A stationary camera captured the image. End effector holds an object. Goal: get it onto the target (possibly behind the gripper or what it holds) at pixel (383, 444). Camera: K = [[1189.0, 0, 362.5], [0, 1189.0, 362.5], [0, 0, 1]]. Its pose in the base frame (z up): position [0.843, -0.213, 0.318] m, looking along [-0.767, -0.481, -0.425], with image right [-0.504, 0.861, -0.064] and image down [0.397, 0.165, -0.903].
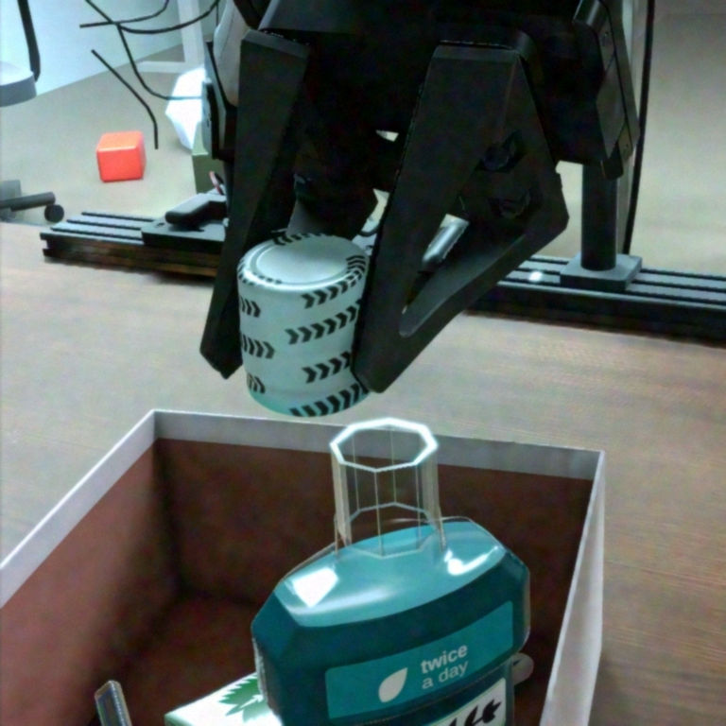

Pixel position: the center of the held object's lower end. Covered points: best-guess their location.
(312, 382)
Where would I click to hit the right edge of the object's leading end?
(378, 378)
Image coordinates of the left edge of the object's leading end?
(247, 386)
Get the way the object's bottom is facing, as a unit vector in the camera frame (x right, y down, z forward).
[0.04, 0.84, 0.53]
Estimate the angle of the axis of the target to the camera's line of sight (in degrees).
61
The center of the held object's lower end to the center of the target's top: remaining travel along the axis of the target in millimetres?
16.5 mm
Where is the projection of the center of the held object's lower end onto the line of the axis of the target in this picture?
(379, 385)
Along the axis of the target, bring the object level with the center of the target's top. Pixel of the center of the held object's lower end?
(318, 440)
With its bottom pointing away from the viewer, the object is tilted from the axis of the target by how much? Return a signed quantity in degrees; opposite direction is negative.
7
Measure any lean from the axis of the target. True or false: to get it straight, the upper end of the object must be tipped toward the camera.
False
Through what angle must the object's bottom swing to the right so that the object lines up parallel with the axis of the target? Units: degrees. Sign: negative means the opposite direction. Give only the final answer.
1
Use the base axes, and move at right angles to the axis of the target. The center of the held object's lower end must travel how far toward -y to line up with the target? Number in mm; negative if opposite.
-16.2
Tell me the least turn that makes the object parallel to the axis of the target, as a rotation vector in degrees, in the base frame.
[5, -5, 0]
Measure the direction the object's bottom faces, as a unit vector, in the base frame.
[-0.10, -0.08, -0.99]
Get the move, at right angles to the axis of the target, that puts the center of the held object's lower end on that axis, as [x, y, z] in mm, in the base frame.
[-4.8, 16.2, 0.0]
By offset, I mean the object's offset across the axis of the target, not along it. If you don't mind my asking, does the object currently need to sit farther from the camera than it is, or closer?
closer
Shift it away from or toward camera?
Toward
